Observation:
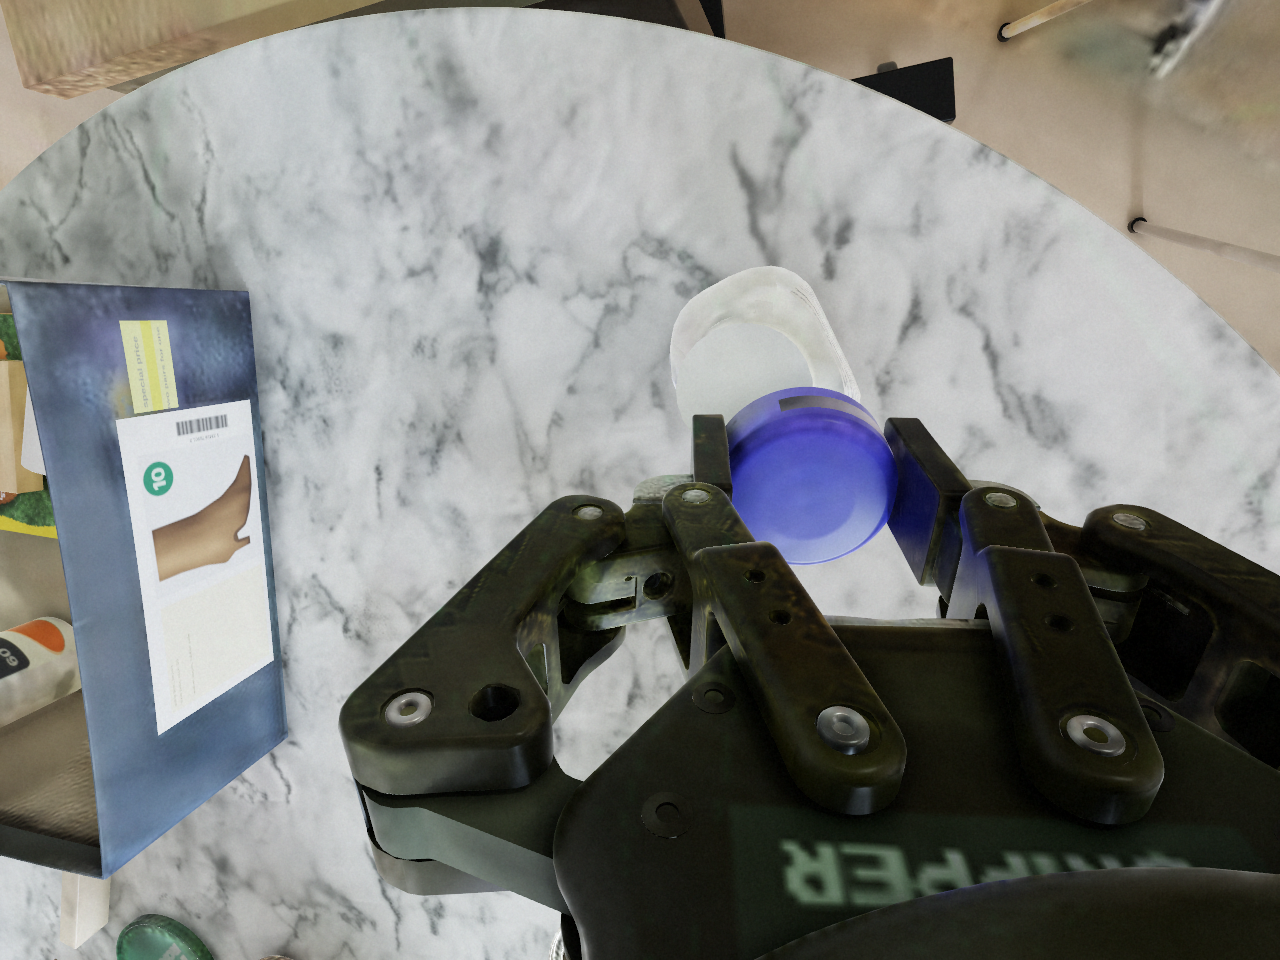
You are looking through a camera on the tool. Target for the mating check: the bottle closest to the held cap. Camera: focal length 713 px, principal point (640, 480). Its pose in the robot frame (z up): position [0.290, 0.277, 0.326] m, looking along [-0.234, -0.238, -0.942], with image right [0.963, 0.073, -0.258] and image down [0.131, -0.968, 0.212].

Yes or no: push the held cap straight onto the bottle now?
No. Tilt the held cap's tail end 11° left and 19° up in the image, pivoting on its leading end. Move the held cap 16 mm left and 14 mm up in the image. Then guide it straight on.

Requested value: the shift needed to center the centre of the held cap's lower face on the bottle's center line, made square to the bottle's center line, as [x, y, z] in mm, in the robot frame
[-16.7, 12.8, 0.0]

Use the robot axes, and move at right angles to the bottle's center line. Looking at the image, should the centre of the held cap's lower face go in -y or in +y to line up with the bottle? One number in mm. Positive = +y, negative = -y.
13

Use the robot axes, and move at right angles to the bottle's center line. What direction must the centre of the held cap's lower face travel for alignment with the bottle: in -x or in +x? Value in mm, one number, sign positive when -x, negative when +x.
17

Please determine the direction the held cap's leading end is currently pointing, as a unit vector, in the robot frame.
[-0.22, 0.31, -0.92]
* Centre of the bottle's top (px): (743, 392)
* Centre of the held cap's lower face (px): (796, 460)
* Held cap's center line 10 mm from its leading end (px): (802, 482)
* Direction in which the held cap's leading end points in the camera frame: [0.05, -0.53, 0.85]

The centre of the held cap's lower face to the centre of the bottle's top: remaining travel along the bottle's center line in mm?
Can't tell exactly when looking along the axis: about 4 to 24 mm. A look from the side would help.
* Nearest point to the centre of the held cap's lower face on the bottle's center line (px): (732, 400)
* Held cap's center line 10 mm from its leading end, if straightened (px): (794, 468)
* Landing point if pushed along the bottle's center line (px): (800, 446)
